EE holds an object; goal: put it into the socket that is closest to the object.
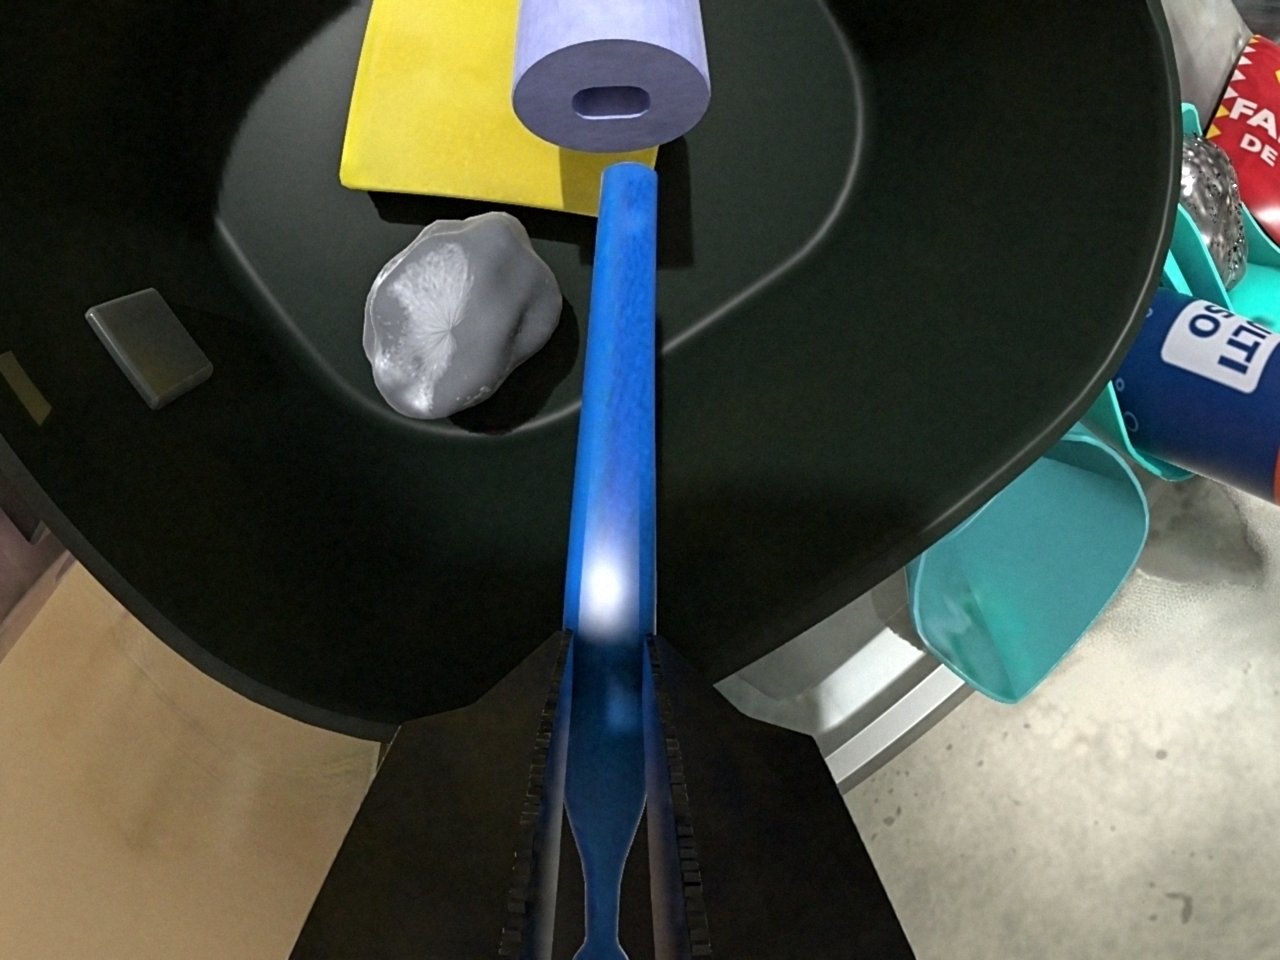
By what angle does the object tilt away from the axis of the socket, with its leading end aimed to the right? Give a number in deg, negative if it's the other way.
4.0
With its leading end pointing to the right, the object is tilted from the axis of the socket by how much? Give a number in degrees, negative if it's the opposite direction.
4.0
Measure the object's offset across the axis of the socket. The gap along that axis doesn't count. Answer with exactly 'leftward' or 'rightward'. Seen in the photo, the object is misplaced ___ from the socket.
rightward
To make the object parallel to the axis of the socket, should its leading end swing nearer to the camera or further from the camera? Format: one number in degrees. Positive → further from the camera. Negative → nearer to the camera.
-3.6
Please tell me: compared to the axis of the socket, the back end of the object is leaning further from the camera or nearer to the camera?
nearer
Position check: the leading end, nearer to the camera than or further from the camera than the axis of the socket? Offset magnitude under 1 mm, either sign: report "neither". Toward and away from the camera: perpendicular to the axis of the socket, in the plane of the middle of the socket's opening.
neither
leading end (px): (629,168)
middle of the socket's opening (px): (611,102)
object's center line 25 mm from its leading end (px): (623,305)
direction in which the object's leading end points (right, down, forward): [0.03, -0.99, 0.10]
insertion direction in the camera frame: [-0.04, -1.00, 0.04]
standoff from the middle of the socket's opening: 14 mm
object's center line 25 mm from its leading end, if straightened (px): (635,309)
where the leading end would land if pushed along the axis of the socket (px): (627,104)
